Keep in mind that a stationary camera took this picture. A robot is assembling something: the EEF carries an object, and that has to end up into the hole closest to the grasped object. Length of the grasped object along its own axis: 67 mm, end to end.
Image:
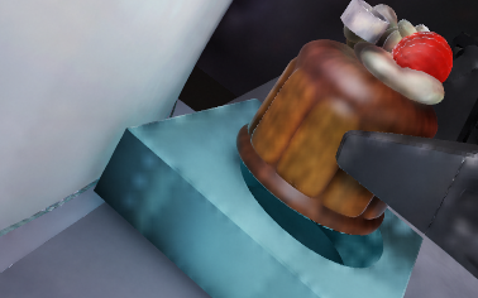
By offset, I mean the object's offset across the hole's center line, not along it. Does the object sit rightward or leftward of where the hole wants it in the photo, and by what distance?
Leftward, 6.7 mm

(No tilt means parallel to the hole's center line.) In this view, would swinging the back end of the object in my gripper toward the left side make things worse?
Yes

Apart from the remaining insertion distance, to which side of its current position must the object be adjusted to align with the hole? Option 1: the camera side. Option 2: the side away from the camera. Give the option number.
1

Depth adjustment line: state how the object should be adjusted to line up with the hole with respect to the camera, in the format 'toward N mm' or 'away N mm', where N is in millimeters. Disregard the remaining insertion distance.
toward 2.1 mm
